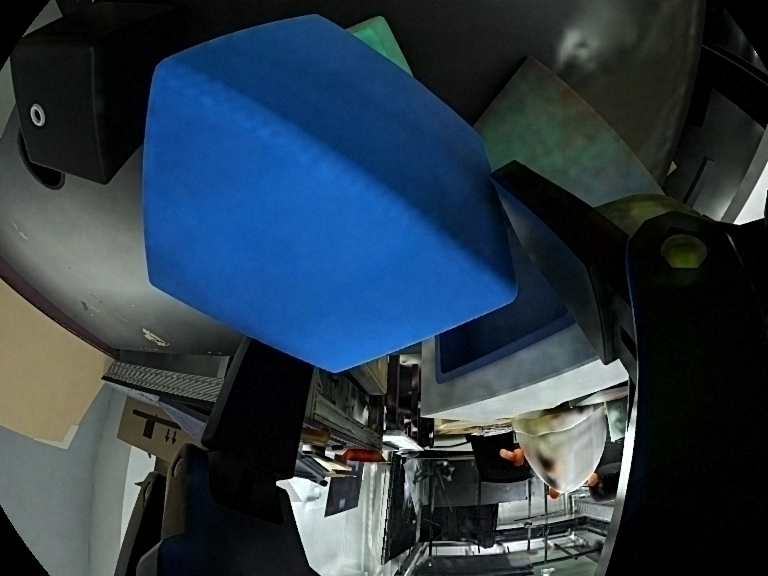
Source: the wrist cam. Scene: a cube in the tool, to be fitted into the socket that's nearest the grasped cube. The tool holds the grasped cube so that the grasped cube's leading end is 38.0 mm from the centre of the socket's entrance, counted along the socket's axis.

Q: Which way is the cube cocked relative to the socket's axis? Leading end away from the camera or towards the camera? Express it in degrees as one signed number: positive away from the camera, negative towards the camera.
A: +5
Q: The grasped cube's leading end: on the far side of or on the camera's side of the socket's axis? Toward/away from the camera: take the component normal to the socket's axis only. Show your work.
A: Leading end at (412, 255), socket at (484, 276)
Gap along the axis ≈ 38.0 mm
Pushed straight in, it lands at (514, 294)
Its miss has a component of 34.7 px towards the camera
Scale that way ≈ 1.79 px/mm
Offset = 34.7 / 1.79 = 19.4 mm
So: Camera's side
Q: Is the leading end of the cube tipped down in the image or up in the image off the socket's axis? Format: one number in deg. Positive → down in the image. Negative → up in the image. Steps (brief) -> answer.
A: Leading end at (412, 255)
50 mm back along its center line: (240, 151)
If it were straight, that would be at (224, 194)
The difference has a component of 45.0 px up in the image
At about 4.32 px/mm, that's 45.0 / 4.32 = 10.4 mm
Its rear end leans asin(10.4 / 50) = 12° that way, so its leading end points down in the image
So: +12
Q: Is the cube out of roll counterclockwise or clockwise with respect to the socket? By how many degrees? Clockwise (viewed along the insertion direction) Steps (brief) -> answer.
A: Across its leading end, its midline runs from (353, 297) to (503, 192)
Matched to the socket, that would run from (353, 297) to (503, 192)
So it's rolled about 0°
So: 0°
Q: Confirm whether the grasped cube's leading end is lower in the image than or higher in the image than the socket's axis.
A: Lower
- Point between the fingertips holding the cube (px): (383, 269)
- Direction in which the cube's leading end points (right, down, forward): [0.79, 0.44, 0.42]
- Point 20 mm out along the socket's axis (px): (440, 259)
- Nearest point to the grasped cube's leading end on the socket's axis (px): (393, 241)
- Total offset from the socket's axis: 19.5 mm
